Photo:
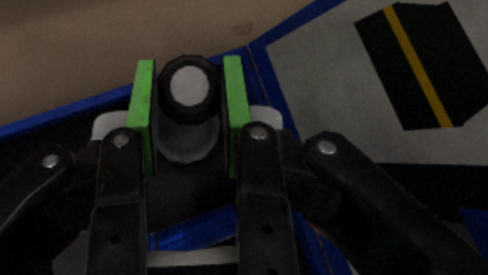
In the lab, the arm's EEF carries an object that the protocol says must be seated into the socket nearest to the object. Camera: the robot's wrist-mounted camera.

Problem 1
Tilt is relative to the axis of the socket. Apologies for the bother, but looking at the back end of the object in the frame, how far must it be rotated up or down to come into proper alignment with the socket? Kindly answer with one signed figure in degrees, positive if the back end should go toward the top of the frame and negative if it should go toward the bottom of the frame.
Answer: -3°

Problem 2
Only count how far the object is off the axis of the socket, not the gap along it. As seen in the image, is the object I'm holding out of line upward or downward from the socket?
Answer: upward

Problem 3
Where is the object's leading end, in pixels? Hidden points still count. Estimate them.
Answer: (190, 93)

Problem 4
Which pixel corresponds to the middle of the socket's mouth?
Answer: (185, 124)

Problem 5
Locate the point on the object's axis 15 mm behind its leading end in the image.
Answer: (190, 88)

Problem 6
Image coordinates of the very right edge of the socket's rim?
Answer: (213, 124)

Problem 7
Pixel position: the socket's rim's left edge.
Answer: (156, 124)

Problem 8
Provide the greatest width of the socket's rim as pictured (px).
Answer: 61

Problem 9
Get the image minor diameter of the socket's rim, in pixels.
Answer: 57

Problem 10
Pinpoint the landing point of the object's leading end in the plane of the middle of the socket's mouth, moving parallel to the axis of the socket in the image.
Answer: (192, 96)
